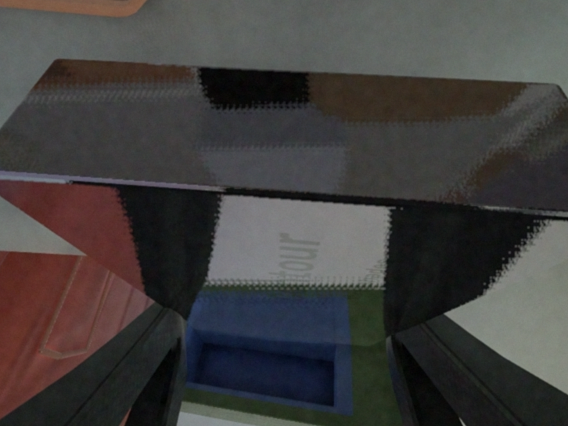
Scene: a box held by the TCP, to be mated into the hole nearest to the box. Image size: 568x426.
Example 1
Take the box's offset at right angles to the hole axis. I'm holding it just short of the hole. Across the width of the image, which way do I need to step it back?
To the left.
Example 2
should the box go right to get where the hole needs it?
no
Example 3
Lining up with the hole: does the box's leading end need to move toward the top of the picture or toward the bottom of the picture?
down
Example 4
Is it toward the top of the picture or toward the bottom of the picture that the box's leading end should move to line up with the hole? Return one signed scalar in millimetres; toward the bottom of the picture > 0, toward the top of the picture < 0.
10
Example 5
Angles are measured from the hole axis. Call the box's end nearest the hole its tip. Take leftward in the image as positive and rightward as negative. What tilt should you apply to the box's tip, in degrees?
-4.4°
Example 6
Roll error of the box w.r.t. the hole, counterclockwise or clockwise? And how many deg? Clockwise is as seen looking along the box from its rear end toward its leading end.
2.9 degrees counterclockwise
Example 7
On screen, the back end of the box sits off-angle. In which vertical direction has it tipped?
Down
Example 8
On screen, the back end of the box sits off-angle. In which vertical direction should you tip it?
Up
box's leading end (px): [282, 310]
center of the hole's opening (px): [255, 361]
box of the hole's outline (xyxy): [171, 323, 337, 407]
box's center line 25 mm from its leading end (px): [283, 293]
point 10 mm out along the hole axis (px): [251, 354]
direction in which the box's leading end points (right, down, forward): [0.01, 0.62, 0.79]
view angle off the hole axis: 14.1 degrees
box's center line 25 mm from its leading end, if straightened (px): [276, 279]
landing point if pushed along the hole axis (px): [286, 331]
